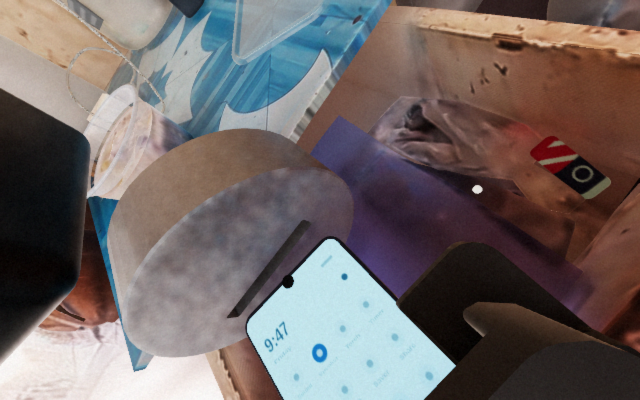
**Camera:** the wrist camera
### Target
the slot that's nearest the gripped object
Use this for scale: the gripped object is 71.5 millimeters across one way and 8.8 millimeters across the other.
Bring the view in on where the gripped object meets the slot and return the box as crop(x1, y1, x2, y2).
crop(180, 140, 440, 400)
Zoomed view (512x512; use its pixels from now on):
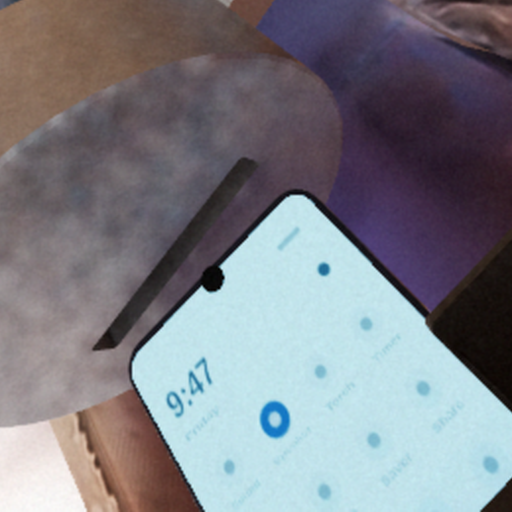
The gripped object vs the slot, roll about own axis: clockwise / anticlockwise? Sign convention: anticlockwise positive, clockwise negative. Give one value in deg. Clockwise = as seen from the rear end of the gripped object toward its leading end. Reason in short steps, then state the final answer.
Across its leading end, its midline runs from (134,352) to (291,188)
Matched to the slot, that would run from (145,350) to (284,185)
So it's rolled about 8° clockwise
Final answer: -8
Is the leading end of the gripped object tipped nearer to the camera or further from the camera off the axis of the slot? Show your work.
If it were straight, the gripped object would be seen about 63° from end-on
It's seen about 67° from end-on
Its rear end leans 67 - 63 = 4° further from the camera, so its leading end points nearer to the camera
Final answer: nearer
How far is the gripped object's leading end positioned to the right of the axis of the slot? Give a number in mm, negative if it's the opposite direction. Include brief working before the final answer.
Leading end at (213,270), slot at (175,257)
Gap along the axis ≈ 9.9 mm
Pushed straight in, it lands at (194,246)
Its miss has a component of 22.3 px to the right
Scale that way ≈ 3.58 px/mm
Offset = 22.3 / 3.58 = 6.2 mm
Final answer: 6.2
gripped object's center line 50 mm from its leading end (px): (332,431)
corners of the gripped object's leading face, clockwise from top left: (285,185), (296,192), (144,351), (125,353)
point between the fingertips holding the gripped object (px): (380,490)
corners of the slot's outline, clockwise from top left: (241,155), (260,163), (115,348), (89,351)
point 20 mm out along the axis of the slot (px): (212,310)
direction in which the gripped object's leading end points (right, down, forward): [-0.62, -0.59, 0.51]
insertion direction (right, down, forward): [-0.61, -0.55, 0.57]
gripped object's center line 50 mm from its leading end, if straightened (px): (332,430)
